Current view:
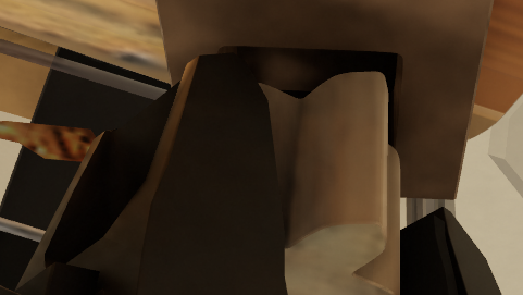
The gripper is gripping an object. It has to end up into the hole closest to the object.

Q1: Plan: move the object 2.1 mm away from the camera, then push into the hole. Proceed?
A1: No. That move goes the wrong way. Turn the object 9 degrees clockwise, as seen from its back end. Move the object 2.1 mm towards the camera. Then push it straight in.
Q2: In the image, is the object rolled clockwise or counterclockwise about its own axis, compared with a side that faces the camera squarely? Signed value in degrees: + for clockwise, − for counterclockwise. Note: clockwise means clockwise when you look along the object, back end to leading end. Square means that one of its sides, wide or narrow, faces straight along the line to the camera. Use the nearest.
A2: -13
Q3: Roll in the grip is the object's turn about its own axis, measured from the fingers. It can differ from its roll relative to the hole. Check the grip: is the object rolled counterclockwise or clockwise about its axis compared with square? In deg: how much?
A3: 35 degrees clockwise
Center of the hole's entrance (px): [310, 108]
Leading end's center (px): [309, 128]
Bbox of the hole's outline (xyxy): [216, 44, 404, 163]
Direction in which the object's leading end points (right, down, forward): [0.04, -0.74, 0.67]
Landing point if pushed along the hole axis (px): [310, 117]
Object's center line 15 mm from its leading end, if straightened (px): [301, 213]
